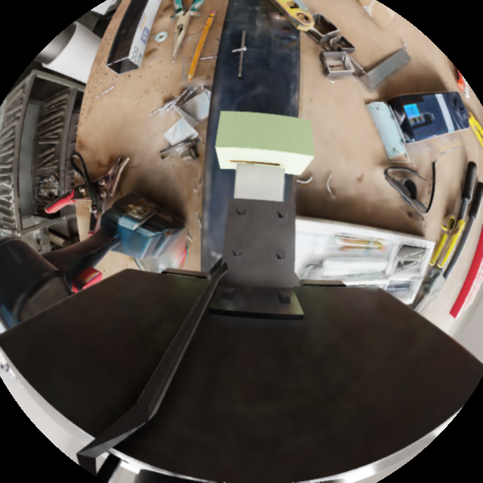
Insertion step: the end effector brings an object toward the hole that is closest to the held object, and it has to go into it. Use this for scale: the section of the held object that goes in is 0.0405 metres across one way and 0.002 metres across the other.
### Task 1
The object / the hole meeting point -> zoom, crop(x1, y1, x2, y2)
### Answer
crop(230, 120, 330, 220)
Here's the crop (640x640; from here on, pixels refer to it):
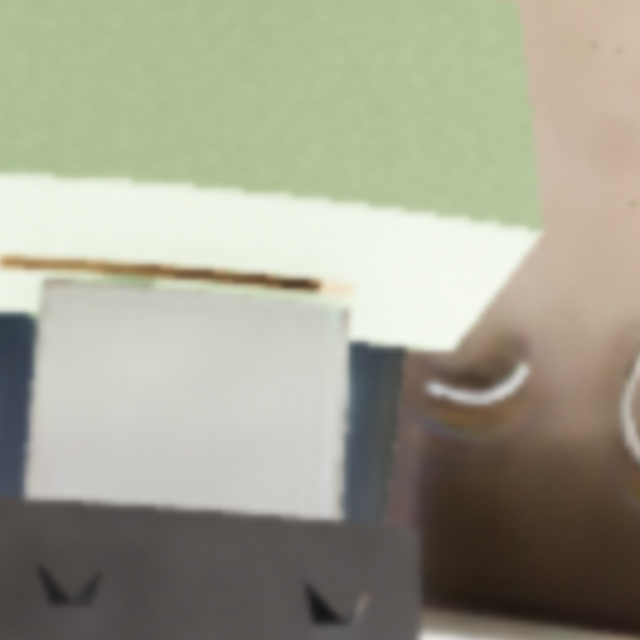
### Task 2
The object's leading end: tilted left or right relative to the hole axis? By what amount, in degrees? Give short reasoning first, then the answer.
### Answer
Leading end at [196, 286]
20 mm back along its center line: [188, 433]
If it were straight, that would be at [190, 426]
The difference has a component of 0.8 px left
At about 7.91 px/mm, that's 0.8 / 7.91 = 0.1 mm
Its tail end leans asin(0.1 / 20) = 0° that way
=> 0 degrees
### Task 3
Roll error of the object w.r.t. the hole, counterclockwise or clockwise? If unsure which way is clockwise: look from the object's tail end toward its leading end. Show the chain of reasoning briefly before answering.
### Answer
Across its leading end, its midline runs from [41, 278] to [349, 299]
Matched to the hole, that would run from [41, 276] to [347, 301]
So it's rolled about 3° counterclockwise
=> Counterclockwise
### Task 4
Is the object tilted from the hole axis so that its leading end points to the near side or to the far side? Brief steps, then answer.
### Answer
Leading end at [196, 286]
20 mm back along its center line: [188, 433]
If it were straight, that would be at [190, 426]
The difference has a component of 9.0 px to the far side
At about 2.64 px/mm, that's 9.0 / 2.64 = 3.4 mm
Its tail end leans asin(3.4 / 20) = 10° that way, so its leading end points to the near side
=> Near side
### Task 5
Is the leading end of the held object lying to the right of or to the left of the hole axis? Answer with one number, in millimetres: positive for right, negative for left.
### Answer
4.6
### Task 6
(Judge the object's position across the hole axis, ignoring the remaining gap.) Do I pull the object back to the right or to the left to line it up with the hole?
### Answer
left
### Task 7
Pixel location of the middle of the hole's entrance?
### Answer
[160, 271]
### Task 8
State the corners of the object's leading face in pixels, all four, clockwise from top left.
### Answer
[40, 276], [350, 297], [347, 301], [42, 281]
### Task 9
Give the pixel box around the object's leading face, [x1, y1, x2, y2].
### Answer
[40, 276, 350, 301]
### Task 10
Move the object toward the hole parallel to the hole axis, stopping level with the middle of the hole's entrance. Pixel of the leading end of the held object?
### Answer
[196, 279]
